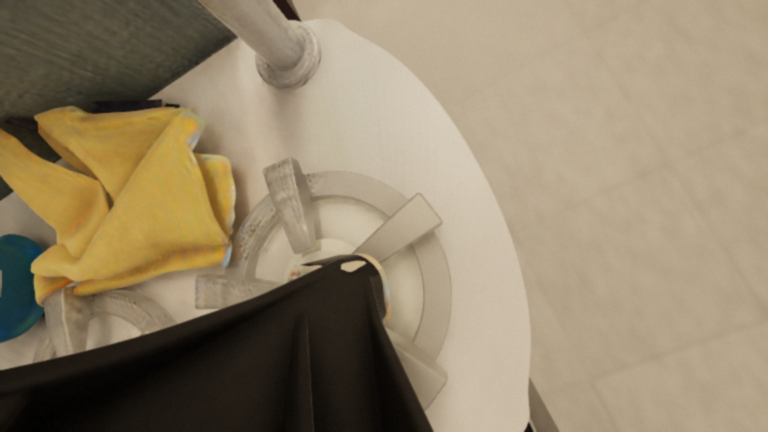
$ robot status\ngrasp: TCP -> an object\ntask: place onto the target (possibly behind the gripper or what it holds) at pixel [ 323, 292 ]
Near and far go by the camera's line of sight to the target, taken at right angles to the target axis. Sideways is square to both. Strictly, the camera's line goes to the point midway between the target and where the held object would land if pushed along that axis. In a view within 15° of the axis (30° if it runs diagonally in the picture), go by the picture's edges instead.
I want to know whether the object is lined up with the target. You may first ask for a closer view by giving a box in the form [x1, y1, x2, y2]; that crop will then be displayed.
[280, 90, 590, 400]
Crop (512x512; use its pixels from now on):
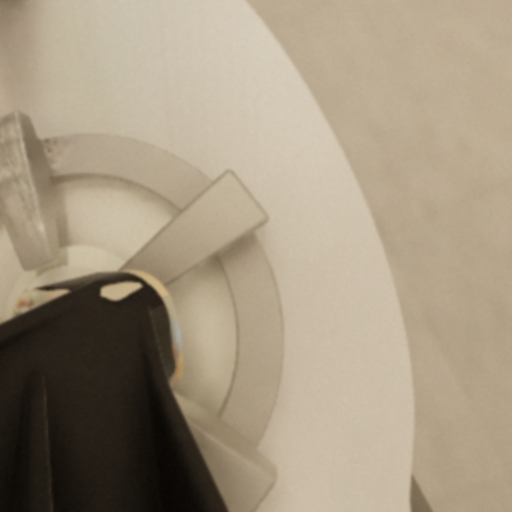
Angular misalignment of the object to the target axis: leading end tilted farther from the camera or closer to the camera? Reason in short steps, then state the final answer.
Leading end at (138, 328)
10 mm back along its center line: (110, 343)
If it were straight, that would be at (125, 335)
The difference has a component of 18.9 px farther from the camera
At about 4.06 px/mm, that's 18.9 / 4.06 = 4.7 mm
Its back end leans asin(4.7 / 10) = 28° that way, so its leading end points closer to the camera
Answer: Closer
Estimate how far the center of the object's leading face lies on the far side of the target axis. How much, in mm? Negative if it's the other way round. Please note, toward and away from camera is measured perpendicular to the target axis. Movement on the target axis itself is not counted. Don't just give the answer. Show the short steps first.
Leading end at (138, 328), target at (72, 333)
Gap along the axis ≈ 25.2 mm
Pushed straight on, it lands at (162, 313)
Its miss has a component of 90.1 px closer to the camera
Scale that way ≈ 3.08 px/mm
Offset = 90.1 / 3.08 = 29.3 mm
Answer: -29.3
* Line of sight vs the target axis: 26°
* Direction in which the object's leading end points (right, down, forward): [0.60, -0.16, 0.78]
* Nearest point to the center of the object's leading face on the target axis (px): (32, 351)
